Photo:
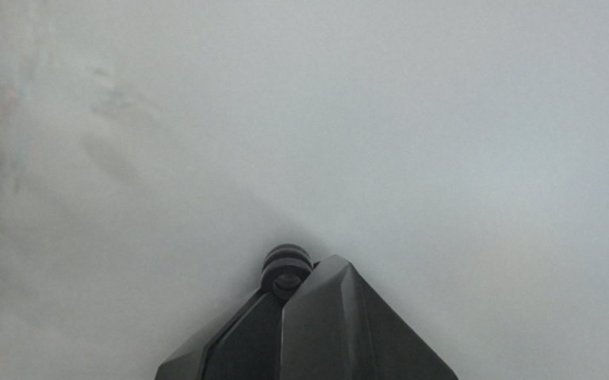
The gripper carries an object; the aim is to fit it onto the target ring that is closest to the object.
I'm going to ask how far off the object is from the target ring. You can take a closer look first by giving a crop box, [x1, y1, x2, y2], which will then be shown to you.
[260, 230, 370, 340]
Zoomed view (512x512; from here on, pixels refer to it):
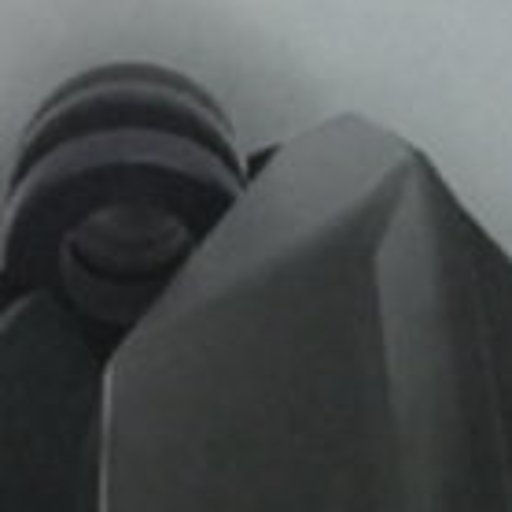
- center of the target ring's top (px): (128, 212)
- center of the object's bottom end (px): (129, 229)
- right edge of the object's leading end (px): (252, 234)
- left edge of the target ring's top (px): (5, 203)
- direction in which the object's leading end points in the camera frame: [-0.04, -0.43, 0.90]
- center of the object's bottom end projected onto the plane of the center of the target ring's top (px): (130, 212)
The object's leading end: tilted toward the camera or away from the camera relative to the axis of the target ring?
toward
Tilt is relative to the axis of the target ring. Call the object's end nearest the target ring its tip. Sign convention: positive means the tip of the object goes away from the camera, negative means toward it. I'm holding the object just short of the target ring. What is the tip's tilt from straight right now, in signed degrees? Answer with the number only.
-13.4
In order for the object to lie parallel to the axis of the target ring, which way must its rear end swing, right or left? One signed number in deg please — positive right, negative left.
-3.4
